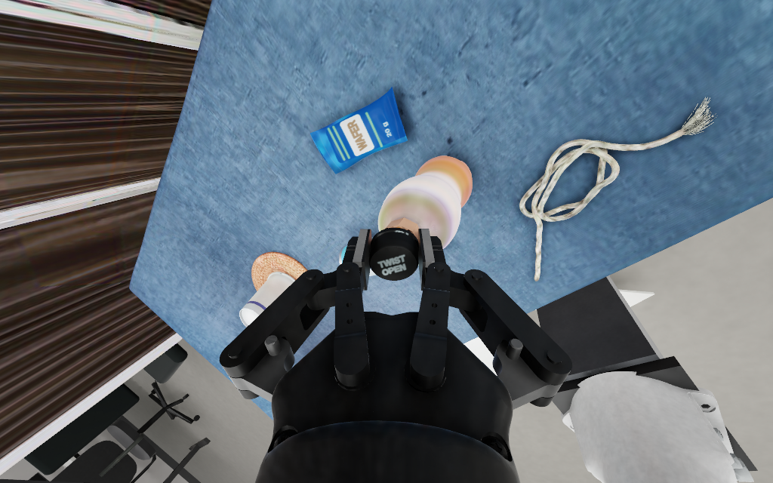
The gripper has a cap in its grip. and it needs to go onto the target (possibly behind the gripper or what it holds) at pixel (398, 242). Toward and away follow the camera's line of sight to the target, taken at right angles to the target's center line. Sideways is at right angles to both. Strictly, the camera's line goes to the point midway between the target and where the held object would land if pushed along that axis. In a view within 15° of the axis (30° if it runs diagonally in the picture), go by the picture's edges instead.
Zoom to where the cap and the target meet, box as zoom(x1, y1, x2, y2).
zoom(340, 210, 440, 310)
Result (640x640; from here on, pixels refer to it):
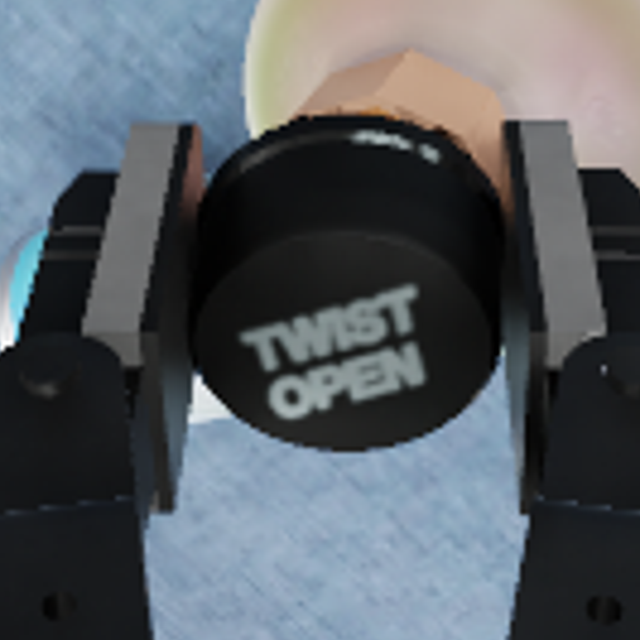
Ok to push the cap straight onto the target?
No. Swing the cap's rear end 20° left and 3° towards the camera, pivoting on its leading end. Then push it straight on.
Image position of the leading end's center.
(350, 238)
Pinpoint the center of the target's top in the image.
(376, 209)
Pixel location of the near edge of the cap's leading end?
(430, 129)
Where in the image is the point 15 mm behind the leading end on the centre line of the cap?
(347, 336)
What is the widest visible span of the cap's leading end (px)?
312 px
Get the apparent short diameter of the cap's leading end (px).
238 px
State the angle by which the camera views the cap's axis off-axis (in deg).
40°
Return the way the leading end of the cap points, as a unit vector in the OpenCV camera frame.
[0.04, -0.63, 0.78]
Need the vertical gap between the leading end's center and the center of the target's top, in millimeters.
8.7 mm
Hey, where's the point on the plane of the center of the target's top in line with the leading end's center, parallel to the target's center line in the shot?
(375, 204)
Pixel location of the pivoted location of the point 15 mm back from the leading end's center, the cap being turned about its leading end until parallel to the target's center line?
(304, 305)
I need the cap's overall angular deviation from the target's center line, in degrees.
21°
